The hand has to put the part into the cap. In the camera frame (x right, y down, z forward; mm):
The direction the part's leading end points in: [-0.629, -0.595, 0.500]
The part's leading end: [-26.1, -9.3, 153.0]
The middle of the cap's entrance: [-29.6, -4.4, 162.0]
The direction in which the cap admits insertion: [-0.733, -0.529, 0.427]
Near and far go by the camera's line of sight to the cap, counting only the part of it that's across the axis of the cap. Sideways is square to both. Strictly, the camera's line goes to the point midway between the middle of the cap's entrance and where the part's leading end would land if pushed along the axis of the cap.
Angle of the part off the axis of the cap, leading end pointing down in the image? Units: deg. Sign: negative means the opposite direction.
-7
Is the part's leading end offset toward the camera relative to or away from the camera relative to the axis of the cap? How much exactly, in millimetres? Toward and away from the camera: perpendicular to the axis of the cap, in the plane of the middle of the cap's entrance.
toward, 8.6 mm
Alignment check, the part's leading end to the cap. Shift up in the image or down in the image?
down
